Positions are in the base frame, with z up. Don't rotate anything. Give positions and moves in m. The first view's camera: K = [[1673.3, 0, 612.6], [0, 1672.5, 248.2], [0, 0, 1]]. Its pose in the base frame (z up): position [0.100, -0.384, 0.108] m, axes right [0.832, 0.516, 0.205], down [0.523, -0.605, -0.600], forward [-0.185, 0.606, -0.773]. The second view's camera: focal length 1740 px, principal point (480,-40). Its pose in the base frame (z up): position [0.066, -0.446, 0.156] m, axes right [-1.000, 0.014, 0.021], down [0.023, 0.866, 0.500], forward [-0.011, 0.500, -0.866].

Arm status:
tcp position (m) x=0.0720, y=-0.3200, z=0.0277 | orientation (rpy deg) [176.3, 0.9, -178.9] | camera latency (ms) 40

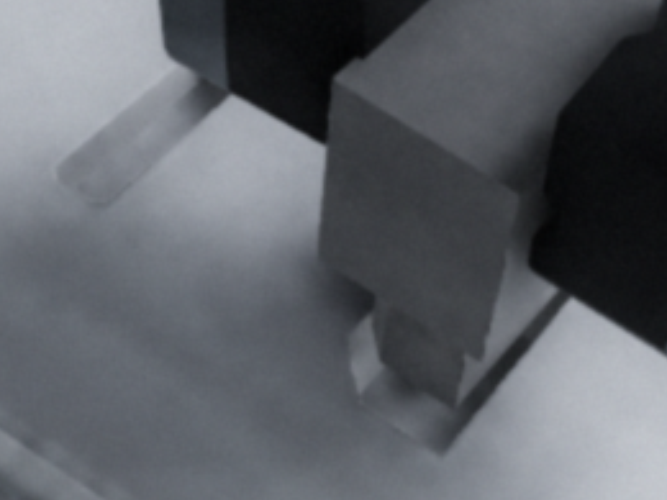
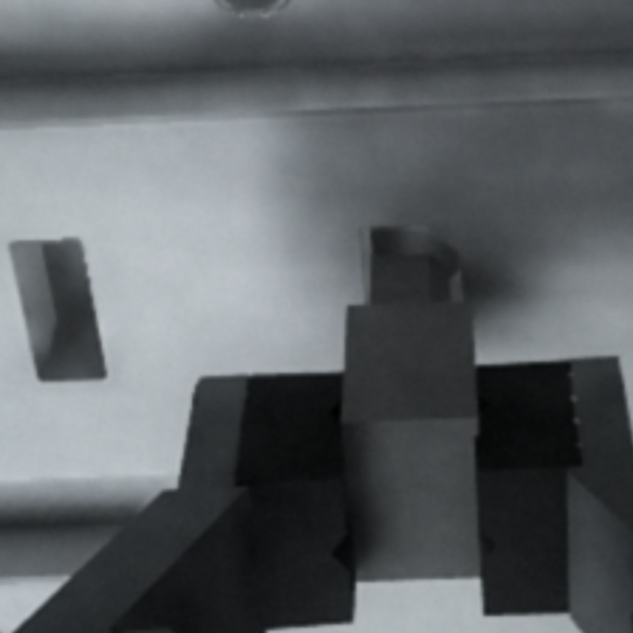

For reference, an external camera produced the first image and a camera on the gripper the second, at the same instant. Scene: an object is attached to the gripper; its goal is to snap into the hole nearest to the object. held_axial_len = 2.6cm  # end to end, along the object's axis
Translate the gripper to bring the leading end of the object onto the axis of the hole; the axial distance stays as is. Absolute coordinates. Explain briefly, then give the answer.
Now at x=0.0720, y=-0.3200, z=0.0277
Move by x=0.0000, y=-0.0015, z=0.0000
x: 0.0720 + 0.0000 = 0.0720
y: -0.3200 - 0.0015 = -0.3215
z: 0.0277 + 0.0000 = 0.0277
Answer: x=0.0720, y=-0.3215, z=0.0277
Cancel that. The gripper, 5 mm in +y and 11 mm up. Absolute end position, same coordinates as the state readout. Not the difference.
x=0.0720, y=-0.3150, z=0.0387
